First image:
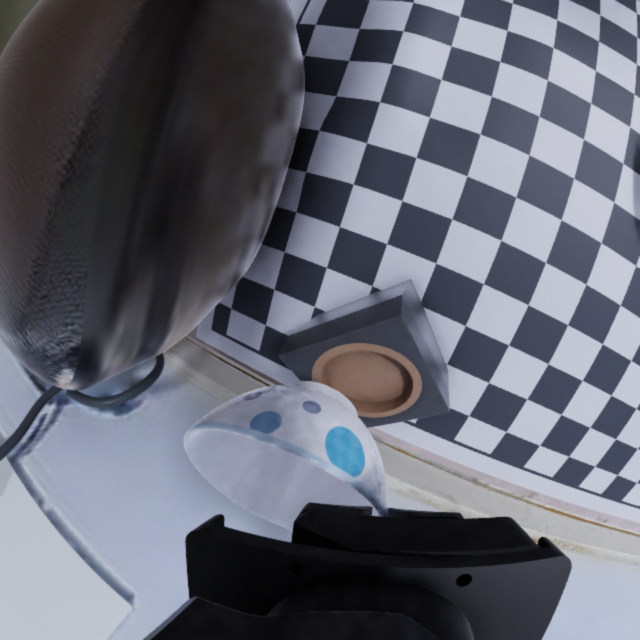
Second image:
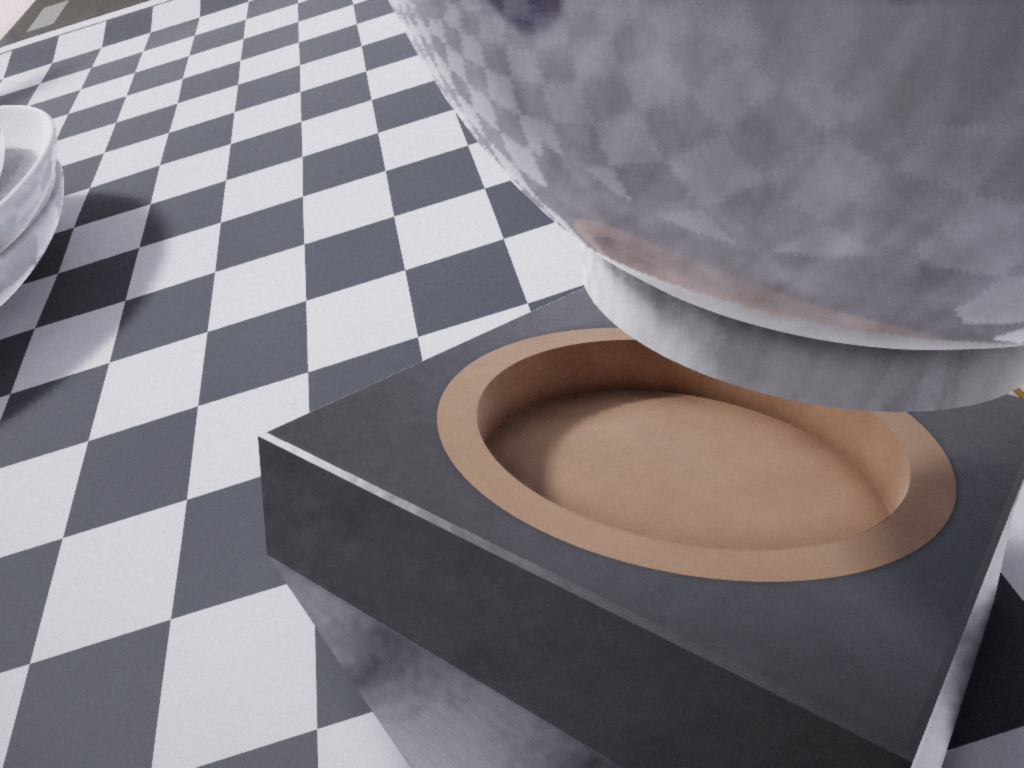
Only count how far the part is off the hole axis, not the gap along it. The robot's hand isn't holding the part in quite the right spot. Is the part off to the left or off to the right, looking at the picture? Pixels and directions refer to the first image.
It's off to the left.

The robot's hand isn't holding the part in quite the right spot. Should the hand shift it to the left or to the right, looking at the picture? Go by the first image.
It should shift it to the right.

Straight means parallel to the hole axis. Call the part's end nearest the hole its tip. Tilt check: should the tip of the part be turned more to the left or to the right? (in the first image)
left

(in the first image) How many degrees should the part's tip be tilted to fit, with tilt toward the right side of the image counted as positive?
-7°

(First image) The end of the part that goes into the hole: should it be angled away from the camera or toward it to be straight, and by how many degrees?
Toward the camera, 2°

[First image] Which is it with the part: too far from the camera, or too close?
Too close to the camera, 3.8 mm.
